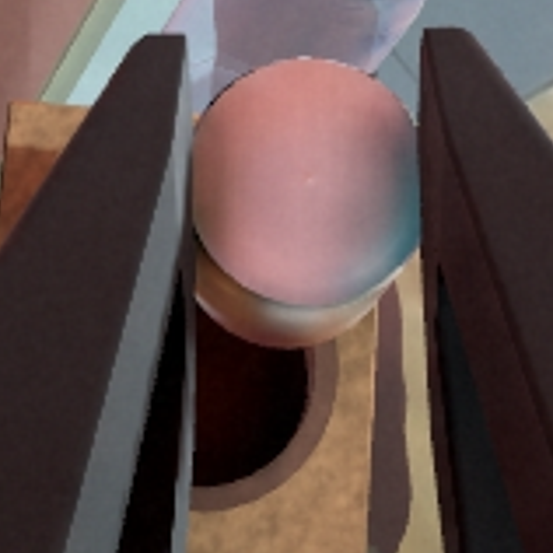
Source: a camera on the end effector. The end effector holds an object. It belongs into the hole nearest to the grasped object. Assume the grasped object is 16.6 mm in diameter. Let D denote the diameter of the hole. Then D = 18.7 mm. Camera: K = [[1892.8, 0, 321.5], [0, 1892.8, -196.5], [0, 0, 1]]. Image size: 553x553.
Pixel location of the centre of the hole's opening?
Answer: [203, 367]
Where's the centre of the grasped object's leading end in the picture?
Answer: [286, 236]
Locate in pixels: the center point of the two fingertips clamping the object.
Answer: [305, 101]
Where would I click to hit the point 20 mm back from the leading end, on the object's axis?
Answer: [307, 184]
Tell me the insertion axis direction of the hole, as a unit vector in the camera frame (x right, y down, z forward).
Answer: [-0.06, 0.36, 0.93]
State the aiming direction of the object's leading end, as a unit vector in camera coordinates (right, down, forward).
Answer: [-0.08, 0.38, 0.92]
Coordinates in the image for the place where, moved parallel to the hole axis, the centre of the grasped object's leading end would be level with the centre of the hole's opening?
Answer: [278, 267]
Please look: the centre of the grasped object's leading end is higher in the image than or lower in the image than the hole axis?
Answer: higher
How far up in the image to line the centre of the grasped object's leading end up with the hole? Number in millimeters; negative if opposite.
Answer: -8.2
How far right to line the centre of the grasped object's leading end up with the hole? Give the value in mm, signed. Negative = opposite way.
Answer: -6.2
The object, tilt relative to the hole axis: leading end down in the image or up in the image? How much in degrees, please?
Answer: down, 1°
